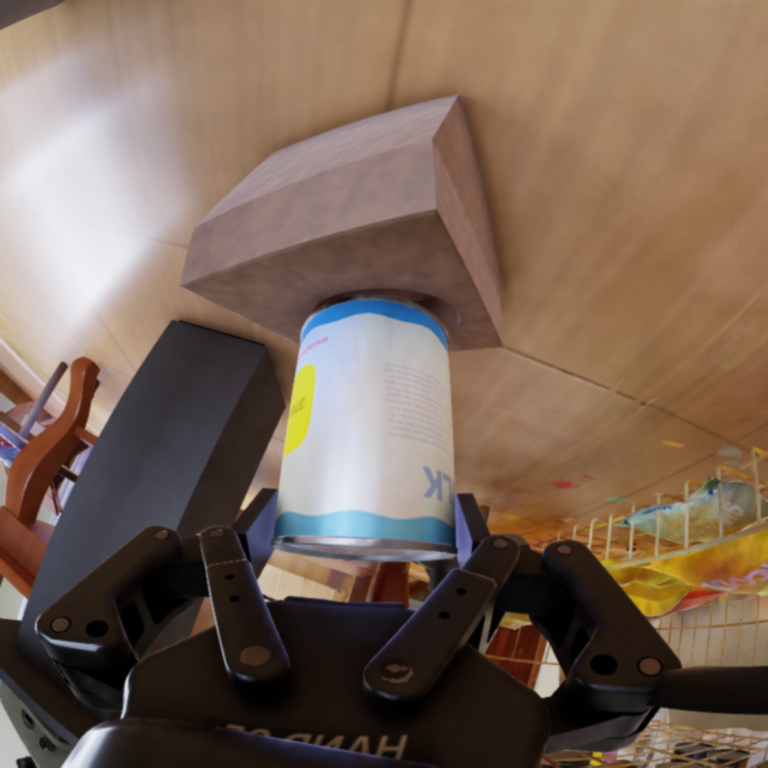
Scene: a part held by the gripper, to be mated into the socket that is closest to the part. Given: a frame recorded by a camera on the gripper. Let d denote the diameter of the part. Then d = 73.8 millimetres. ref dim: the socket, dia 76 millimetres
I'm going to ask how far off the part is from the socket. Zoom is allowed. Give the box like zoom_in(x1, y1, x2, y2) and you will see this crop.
zoom_in(160, 170, 550, 560)
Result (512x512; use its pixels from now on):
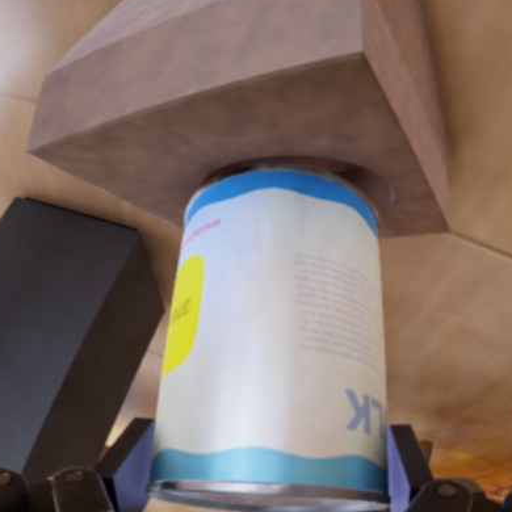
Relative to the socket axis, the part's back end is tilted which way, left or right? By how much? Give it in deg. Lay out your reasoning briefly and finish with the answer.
Leading end at (281,228)
50 mm back along its center line: (275,351)
If it were straight, that would be at (277,361)
The difference has a component of 1.7 px left
At about 2.88 px/mm, that's 1.7 / 2.88 = 0.6 mm
Its back end leans asin(0.6 / 50) = 1° that way, so its leading end points right
Answer: left, 1°
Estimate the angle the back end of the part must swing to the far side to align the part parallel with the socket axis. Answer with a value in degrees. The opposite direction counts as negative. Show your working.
If it were straight, the part would be seen about 72° from end-on
It's seen about 55° from end-on
Its back end leans 72 - 55 = 17° to the near side, so its leading end points to the far side
Answer: 17
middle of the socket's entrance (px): (296,199)
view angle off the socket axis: 68°
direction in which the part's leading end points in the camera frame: [0.03, -0.87, 0.49]
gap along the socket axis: 12.4 mm
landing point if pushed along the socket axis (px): (282,198)
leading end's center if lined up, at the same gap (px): (295,229)
